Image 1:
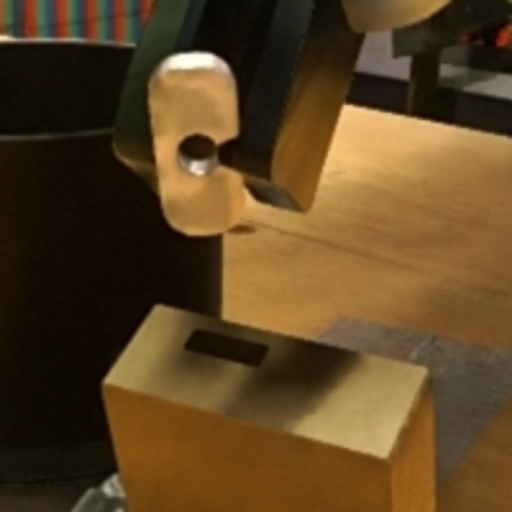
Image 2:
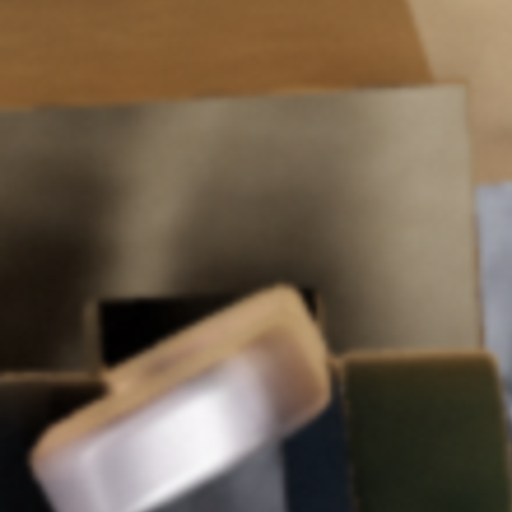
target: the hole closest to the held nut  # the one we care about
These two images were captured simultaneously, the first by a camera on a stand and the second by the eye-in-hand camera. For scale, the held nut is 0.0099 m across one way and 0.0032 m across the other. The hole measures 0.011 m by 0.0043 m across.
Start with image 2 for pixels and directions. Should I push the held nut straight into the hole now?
Not yet. Twist the held nut 24.8° clockwise, as seen from its rear end. Then slide it straight in.
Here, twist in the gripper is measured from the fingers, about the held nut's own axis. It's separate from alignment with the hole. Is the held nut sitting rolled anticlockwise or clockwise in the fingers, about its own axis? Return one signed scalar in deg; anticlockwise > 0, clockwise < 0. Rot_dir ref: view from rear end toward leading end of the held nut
24.5
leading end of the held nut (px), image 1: (206, 228)
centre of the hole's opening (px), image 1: (225, 347)
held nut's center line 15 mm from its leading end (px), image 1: (195, 126)
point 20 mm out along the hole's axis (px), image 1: (209, 228)
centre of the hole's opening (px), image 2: (203, 341)
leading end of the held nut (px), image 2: (200, 368)
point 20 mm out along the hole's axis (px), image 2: (196, 377)
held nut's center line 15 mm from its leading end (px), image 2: (185, 411)
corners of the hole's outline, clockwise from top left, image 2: (81, 301), (320, 287), (326, 382), (87, 395)
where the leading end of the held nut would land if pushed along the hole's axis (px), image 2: (207, 333)
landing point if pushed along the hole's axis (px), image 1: (223, 349)
